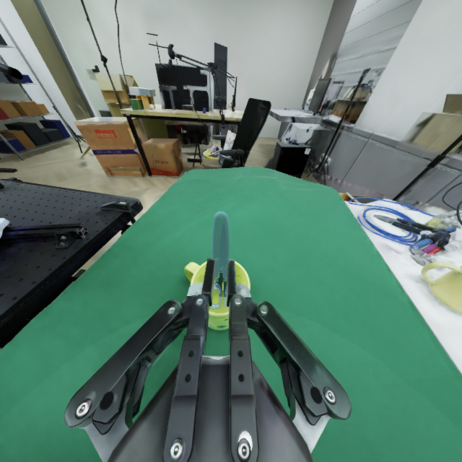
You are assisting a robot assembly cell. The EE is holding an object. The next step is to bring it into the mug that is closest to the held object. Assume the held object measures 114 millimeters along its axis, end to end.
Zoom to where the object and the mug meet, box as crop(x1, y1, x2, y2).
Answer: crop(170, 220, 300, 350)
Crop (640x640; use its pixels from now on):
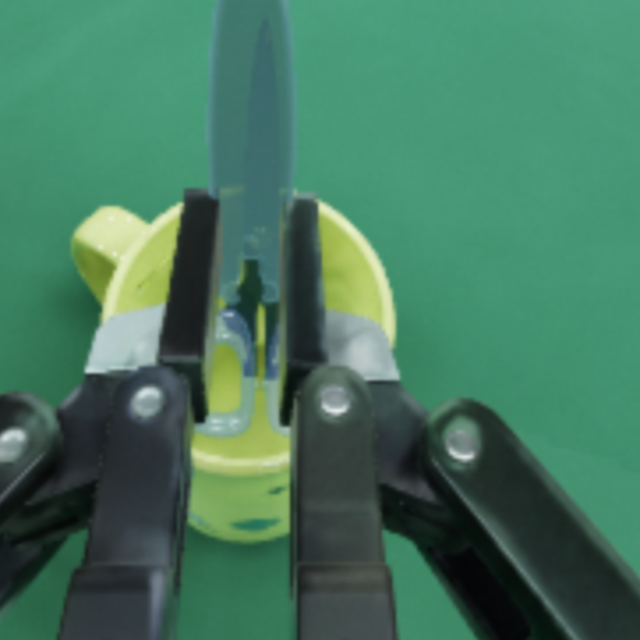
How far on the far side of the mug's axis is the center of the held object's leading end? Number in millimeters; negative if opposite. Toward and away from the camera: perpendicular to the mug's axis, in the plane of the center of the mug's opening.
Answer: -8.1
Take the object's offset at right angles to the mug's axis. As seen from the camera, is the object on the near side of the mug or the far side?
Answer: near
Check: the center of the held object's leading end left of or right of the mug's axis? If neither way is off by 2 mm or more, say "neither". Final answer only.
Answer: neither
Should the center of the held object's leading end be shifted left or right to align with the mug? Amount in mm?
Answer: 0.4 mm left
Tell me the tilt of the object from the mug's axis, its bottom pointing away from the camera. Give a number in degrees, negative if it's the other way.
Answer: 4.1
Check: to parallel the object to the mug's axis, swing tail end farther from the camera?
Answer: Yes
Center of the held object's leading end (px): (250, 292)
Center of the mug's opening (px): (249, 306)
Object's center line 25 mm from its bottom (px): (251, 250)
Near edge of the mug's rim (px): (252, 460)
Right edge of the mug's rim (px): (383, 300)
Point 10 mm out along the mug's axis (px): (249, 291)
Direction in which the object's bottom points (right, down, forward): [-0.06, 0.65, 0.76]
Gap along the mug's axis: 26.1 mm
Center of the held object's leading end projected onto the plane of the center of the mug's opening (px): (251, 334)
